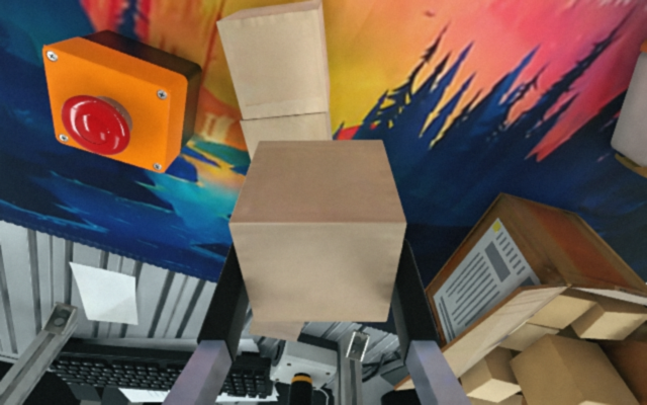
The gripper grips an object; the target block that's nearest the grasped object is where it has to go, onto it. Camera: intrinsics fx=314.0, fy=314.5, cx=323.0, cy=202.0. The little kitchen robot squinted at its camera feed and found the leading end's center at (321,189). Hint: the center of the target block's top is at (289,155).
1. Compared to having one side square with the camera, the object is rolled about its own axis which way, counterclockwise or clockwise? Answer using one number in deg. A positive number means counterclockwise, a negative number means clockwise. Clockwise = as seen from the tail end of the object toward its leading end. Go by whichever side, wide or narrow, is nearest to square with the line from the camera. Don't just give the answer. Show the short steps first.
Across its leading end, its midline runs from (266,190) to (376,189)
Square to the camera, that would run from (265,188) to (376,191)
So it's rolled about 2° counterclockwise
Answer: 2
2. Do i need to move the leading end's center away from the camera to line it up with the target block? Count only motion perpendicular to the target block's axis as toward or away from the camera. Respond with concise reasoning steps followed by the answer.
Leading end at (321,189), target block at (289,155)
Gap along the axis ≈ 64.9 mm
Pushed straight on, it lands at (324,136)
Its miss has a component of 24.8 px towards the camera
Scale that way ≈ 1.27 px/mm
Offset = 24.8 / 1.27 = 19.5 mm
Answer: yes
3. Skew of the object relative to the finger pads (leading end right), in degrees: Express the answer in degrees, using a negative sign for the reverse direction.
0
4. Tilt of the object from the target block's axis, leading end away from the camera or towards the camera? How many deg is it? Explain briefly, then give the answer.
Leading end at (321,189)
50 mm back along its center line: (319,263)
If it were straight, that would be at (317,261)
The difference has a component of 1.7 px away from the camera
At about 1.71 px/mm, that's 1.7 / 1.71 = 1.0 mm
Its tail end leans asin(1.0 / 50) = 1° that way, so its leading end points towards the camera
Answer: 1 degree towards
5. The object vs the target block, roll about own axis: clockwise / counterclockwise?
clockwise
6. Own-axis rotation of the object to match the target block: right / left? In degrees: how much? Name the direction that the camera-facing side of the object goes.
6 degrees left
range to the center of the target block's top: 23.1 cm
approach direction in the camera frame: [0.03, -0.60, 0.80]
